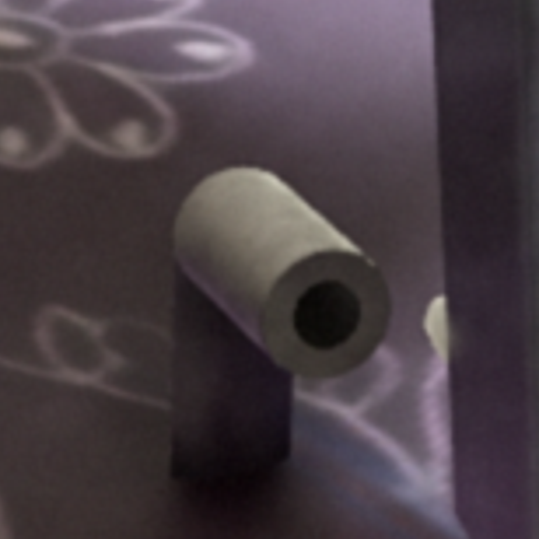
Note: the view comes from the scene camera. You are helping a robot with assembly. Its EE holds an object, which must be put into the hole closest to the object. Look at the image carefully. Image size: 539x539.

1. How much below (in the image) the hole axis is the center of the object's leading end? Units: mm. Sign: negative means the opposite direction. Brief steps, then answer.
Leading end at (441, 307), hole at (327, 315)
Gap along the axis ≈ 16.6 mm
Pushed straight in, it lands at (373, 248)
Its miss has a component of 60.9 px up in the image
Scale that way ≈ 10.72 px/mm
Offset = 60.9 / 10.72 = 5.7 mm
So: -5.7
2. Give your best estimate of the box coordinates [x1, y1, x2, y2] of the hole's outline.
[292, 280, 361, 348]
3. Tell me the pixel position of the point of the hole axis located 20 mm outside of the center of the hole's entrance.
(406, 389)
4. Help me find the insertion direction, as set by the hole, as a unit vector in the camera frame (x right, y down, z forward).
[-0.35, -0.28, 0.89]
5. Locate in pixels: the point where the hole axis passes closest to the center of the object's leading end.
(392, 376)
